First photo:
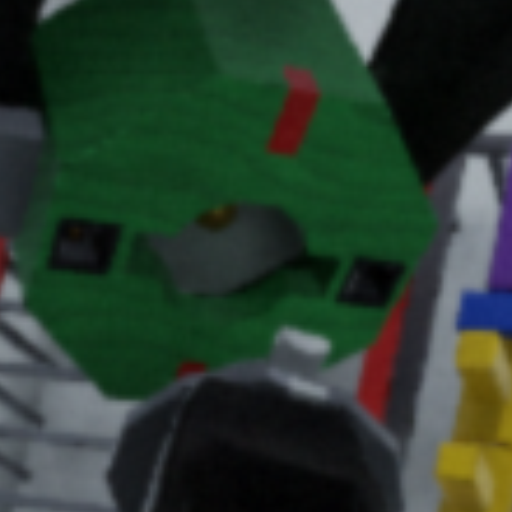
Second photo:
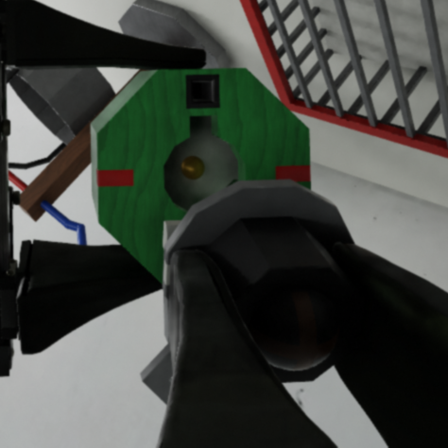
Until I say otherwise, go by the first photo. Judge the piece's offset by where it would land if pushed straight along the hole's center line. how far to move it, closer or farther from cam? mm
farther, 5.3 mm
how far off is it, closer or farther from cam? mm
closer, 5.3 mm
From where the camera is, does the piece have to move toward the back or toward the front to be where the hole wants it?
back
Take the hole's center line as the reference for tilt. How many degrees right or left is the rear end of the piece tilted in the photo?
16° left.
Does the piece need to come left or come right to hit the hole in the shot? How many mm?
Right, 3.2 mm
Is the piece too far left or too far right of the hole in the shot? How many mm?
Left, 3.2 mm
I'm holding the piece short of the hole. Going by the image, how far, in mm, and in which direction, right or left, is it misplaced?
3.2 mm, left
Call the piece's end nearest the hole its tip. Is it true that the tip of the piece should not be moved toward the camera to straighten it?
No
